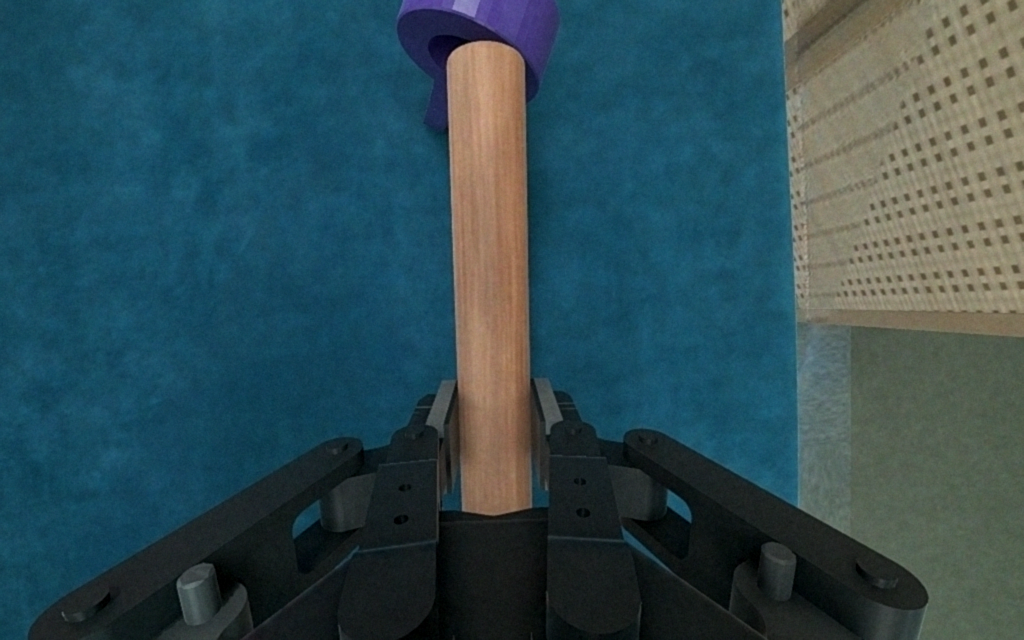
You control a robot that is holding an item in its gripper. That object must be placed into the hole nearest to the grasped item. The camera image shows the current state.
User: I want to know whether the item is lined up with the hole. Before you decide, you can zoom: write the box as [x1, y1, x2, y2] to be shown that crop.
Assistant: [230, 0, 600, 370]
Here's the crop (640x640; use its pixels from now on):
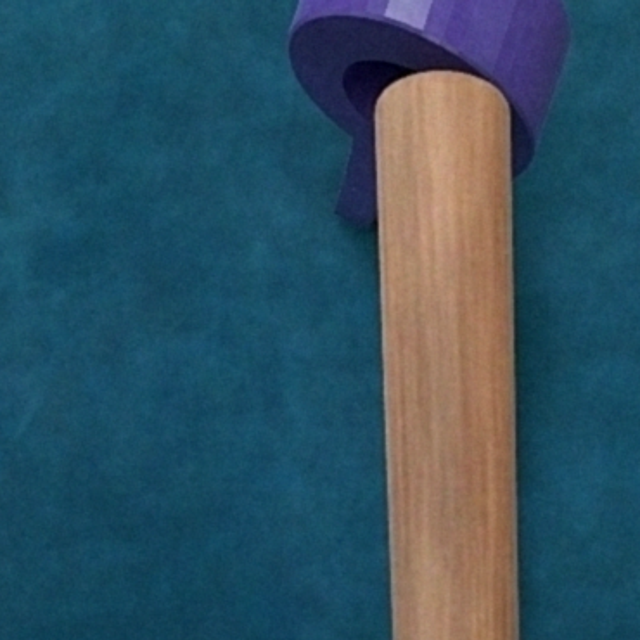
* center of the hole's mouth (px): (412, 112)
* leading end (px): (442, 101)
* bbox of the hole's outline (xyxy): [342, 59, 482, 157]
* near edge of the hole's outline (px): (424, 74)
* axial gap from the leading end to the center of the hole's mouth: 5 mm
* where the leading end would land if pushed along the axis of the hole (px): (450, 76)

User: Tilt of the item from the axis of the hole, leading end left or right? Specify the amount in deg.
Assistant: left, 20.5°

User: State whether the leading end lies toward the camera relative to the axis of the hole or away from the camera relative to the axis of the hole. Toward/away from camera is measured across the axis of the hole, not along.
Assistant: toward
